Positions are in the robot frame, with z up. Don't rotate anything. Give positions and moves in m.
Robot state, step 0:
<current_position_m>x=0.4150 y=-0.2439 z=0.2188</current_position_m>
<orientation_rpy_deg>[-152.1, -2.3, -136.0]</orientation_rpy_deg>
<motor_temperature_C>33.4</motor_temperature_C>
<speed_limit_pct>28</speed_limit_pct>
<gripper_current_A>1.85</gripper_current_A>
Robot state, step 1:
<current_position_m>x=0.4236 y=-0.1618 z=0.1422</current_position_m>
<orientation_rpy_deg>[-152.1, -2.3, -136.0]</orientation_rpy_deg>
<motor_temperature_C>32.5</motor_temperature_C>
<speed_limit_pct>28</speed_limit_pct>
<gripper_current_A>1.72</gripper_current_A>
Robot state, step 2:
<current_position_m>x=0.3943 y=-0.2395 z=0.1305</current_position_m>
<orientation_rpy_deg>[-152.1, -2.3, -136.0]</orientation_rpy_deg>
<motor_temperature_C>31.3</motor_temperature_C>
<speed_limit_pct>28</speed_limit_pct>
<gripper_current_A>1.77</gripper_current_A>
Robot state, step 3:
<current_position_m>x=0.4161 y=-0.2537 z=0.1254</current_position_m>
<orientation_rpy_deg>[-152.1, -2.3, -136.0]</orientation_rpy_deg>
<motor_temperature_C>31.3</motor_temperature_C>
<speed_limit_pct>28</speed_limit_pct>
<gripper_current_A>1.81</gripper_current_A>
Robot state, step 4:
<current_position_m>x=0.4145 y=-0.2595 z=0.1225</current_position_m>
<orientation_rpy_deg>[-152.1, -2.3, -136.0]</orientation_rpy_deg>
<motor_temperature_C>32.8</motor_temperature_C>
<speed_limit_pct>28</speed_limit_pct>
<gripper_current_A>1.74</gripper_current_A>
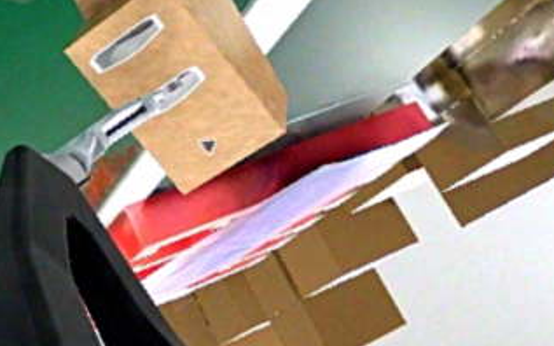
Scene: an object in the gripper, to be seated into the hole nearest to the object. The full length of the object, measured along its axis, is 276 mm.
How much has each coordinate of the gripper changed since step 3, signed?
x=-0.0016 y=-0.0058 z=-0.0029
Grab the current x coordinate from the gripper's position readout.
0.4145
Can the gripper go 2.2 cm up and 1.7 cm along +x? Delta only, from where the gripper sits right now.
x=0.0170 y=0.0000 z=0.0220
